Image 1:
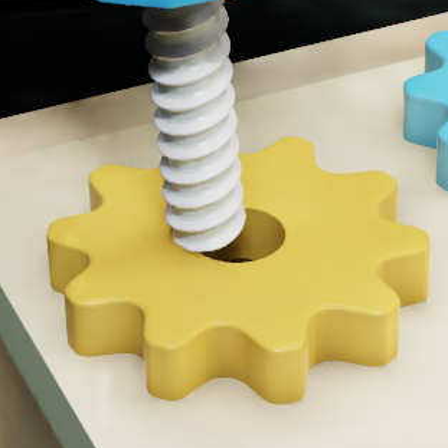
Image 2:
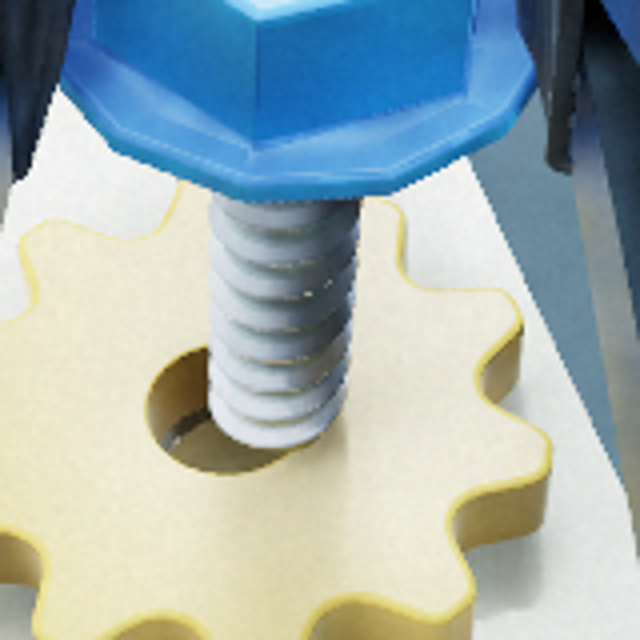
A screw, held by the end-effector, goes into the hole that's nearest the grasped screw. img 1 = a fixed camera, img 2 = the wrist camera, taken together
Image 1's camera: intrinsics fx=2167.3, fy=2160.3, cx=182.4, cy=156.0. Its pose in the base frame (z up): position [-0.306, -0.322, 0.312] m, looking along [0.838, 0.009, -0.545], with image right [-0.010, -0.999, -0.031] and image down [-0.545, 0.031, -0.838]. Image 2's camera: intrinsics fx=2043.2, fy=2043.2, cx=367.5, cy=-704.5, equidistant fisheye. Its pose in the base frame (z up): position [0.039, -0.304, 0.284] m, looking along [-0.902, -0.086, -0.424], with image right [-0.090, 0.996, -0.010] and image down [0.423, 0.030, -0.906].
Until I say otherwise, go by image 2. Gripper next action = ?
Swing the screw's back end 3° left, pivoting on its lower end. Shift the screw 4 mm left. Then slide it straight in.
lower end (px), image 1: (207, 232)
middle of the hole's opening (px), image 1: (237, 233)
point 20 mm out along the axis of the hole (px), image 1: (234, 113)
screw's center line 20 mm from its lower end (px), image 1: (195, 113)
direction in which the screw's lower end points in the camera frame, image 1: [0.09, 0.82, 0.57]
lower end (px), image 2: (277, 400)
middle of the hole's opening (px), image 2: (228, 407)
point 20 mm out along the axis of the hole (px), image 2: (213, 265)
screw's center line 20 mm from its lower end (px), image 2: (283, 253)
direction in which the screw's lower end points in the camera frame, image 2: [-0.05, 0.91, 0.40]
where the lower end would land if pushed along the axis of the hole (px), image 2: (278, 405)
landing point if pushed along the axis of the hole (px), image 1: (208, 237)
